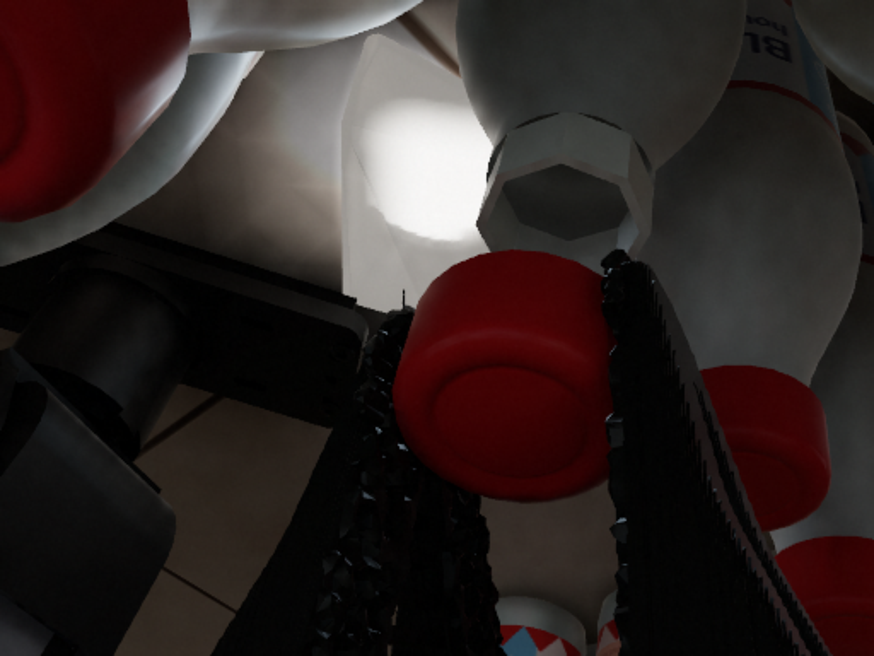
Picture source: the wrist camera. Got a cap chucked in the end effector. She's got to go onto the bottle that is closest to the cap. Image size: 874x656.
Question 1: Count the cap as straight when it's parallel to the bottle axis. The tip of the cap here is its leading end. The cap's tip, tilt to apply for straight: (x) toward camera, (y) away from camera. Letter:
x

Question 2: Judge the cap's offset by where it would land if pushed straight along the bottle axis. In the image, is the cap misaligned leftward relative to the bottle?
Yes

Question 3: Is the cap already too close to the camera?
No

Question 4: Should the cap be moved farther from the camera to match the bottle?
No

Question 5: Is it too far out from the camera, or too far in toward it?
Too far out from the camera, 4 mm.
